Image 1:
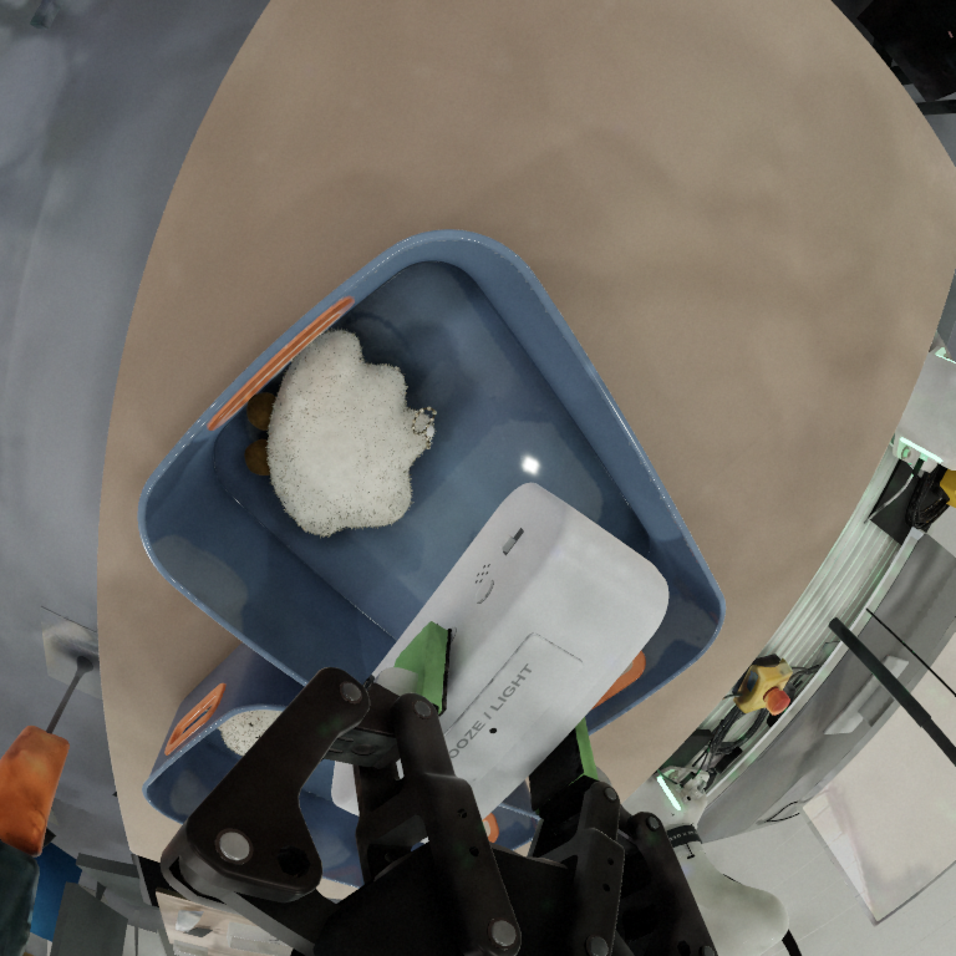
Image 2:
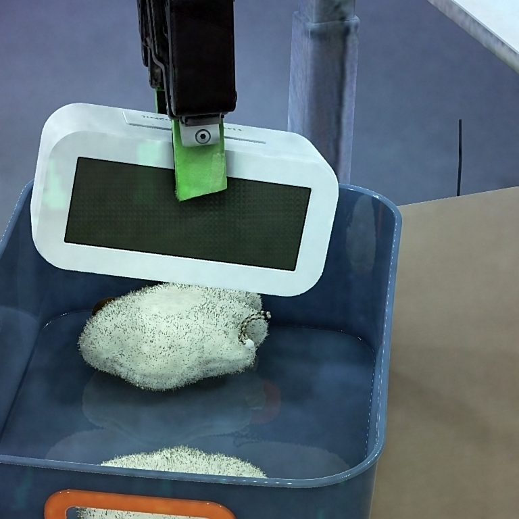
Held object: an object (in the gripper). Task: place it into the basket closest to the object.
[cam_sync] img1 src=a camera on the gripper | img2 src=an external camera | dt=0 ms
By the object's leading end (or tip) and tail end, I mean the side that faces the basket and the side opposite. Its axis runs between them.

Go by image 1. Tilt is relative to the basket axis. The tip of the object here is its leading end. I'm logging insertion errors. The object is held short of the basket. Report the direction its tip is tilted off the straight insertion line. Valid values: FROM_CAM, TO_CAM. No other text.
FROM_CAM
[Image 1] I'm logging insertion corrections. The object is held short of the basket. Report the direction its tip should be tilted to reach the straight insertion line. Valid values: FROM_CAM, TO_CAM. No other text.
TO_CAM
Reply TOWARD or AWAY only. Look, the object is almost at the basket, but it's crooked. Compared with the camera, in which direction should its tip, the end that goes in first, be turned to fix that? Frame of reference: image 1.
TOWARD
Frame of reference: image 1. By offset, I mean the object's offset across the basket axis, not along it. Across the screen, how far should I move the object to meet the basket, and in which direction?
8.4 mm to the right
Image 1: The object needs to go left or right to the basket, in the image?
Right
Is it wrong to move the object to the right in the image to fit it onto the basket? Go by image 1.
No
